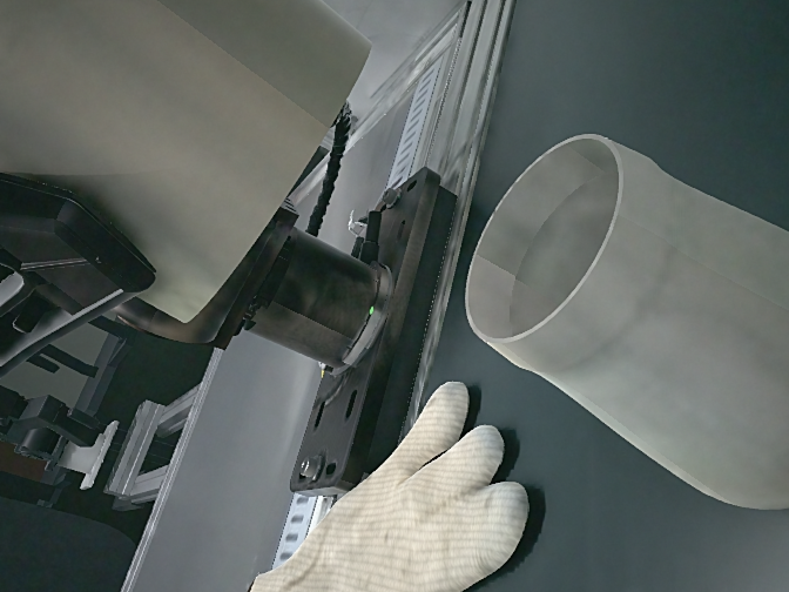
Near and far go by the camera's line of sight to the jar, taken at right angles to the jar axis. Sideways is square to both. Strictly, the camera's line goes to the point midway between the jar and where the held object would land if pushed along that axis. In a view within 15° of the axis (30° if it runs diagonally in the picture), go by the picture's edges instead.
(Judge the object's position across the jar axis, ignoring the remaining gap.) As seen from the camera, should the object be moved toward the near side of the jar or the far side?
far
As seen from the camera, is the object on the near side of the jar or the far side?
near
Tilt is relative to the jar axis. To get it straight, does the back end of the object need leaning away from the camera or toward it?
Toward the camera
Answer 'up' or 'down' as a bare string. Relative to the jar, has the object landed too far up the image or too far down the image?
down
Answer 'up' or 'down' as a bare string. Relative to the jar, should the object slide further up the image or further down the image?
up
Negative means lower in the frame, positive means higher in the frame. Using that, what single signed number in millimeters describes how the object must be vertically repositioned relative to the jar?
+13.7 mm
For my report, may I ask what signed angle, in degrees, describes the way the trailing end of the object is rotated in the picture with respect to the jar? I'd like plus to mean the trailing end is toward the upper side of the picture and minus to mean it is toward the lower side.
+6°
